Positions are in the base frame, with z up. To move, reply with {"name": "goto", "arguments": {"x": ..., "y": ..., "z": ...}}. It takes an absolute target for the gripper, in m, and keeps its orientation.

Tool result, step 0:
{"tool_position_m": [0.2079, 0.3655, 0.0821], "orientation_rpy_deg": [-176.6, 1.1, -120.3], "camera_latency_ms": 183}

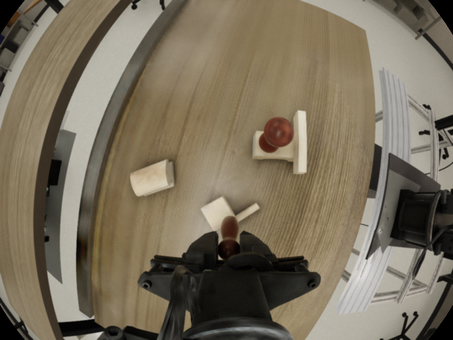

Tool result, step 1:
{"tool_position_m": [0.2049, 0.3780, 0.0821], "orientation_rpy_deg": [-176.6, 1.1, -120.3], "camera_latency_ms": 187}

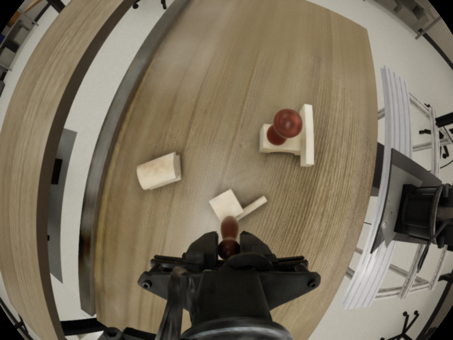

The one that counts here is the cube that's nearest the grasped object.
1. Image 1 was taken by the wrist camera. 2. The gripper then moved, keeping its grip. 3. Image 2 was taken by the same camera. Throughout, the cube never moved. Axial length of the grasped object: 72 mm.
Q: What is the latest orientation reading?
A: [-176.6, 1.1, -120.3]
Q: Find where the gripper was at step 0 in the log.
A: [0.2079, 0.3655, 0.0821]
